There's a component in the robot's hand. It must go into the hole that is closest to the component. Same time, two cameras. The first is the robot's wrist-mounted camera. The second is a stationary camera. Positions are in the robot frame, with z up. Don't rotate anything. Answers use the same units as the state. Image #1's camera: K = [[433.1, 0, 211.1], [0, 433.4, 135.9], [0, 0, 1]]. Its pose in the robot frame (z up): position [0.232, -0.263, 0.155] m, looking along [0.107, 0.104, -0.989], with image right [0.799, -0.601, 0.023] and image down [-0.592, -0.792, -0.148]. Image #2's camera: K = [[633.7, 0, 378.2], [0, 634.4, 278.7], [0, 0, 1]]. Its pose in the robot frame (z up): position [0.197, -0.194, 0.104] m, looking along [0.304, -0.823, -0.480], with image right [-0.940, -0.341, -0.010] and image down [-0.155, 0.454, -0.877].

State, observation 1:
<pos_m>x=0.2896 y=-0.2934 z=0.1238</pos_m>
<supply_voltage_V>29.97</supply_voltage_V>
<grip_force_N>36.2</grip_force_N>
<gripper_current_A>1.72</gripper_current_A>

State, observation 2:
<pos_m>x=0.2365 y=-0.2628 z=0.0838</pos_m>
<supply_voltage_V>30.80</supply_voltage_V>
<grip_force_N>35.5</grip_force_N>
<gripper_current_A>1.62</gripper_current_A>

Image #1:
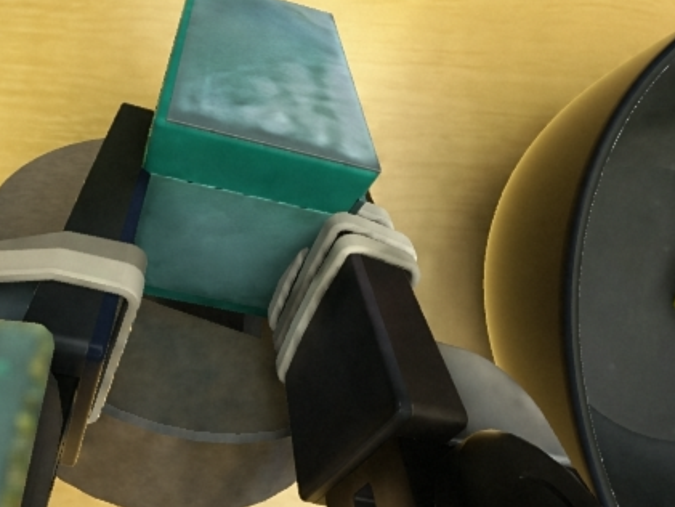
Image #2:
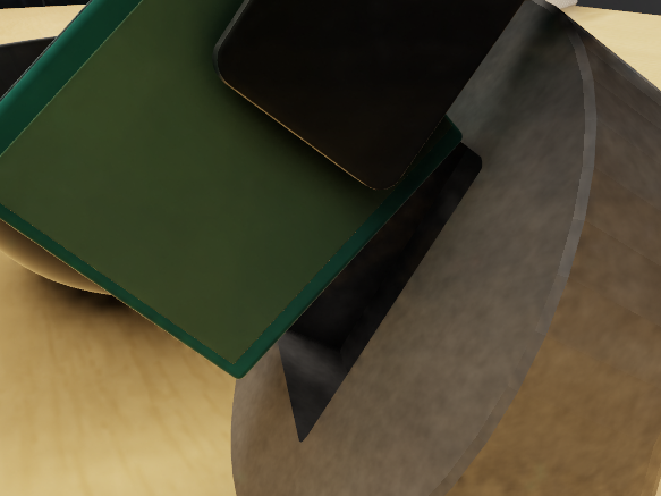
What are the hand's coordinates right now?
x=0.2365 y=-0.2628 z=0.0838
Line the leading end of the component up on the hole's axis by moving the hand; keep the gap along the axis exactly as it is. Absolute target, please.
x=0.2371 y=-0.2620 z=0.0823
